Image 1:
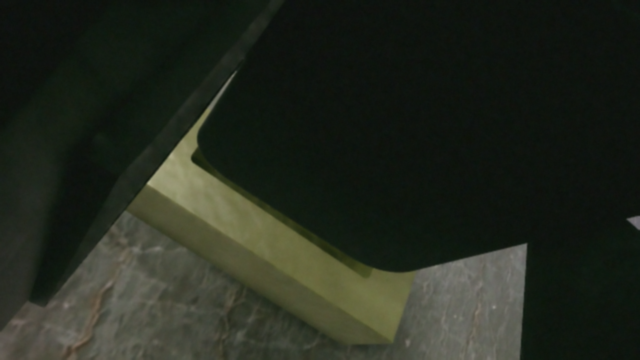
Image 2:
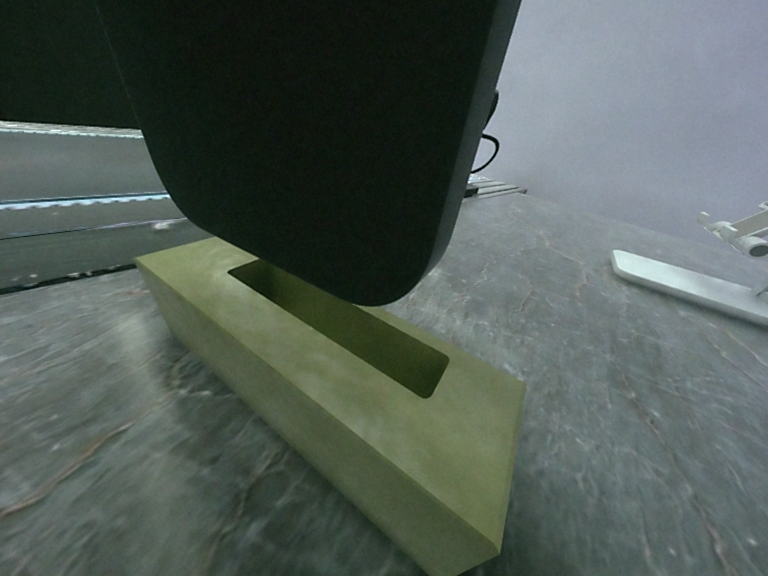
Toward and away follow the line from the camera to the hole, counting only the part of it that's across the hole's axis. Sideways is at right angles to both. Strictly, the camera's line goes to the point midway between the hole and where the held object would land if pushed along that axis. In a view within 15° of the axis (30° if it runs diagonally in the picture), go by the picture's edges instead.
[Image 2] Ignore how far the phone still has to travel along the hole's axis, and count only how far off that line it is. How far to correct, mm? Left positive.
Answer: -10.4 mm

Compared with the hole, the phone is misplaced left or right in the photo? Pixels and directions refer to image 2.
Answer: Left

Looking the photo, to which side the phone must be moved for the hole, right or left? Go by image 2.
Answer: Right

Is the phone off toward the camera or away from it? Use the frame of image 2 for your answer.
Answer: toward

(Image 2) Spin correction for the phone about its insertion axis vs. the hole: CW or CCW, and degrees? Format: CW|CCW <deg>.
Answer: CW 2

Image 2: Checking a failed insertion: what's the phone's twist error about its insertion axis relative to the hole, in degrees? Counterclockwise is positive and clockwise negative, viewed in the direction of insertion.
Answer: 2°
